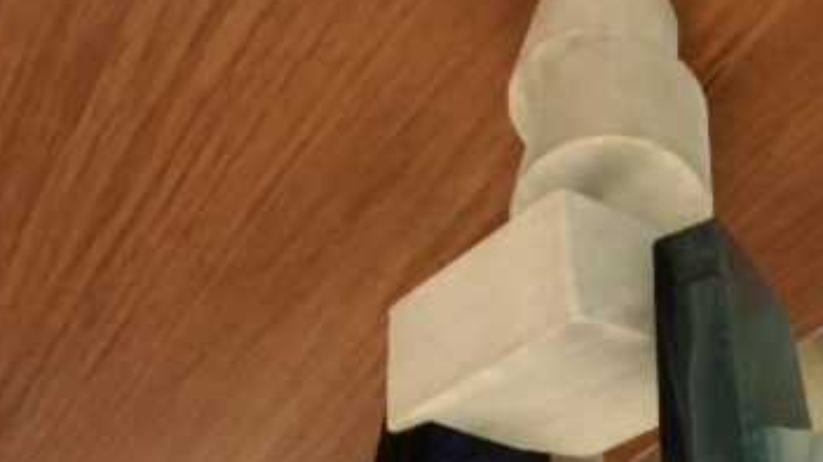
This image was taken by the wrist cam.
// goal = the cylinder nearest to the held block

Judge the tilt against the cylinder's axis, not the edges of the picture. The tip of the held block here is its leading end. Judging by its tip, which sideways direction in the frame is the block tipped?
Left
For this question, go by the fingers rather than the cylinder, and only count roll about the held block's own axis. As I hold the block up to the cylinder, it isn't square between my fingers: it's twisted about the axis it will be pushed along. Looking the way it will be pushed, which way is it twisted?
Counterclockwise
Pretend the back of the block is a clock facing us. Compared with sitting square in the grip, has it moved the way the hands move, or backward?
It has moved backward, 15°.
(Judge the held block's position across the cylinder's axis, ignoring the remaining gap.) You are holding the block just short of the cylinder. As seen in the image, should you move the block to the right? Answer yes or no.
Yes
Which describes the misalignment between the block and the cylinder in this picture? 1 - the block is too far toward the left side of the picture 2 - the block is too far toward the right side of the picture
1
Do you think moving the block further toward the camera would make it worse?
Yes
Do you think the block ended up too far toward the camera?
Yes
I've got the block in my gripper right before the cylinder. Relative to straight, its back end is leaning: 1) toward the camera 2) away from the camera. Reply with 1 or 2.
2
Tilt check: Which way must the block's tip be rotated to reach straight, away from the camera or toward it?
The tip must be rotated 18° away from the camera.
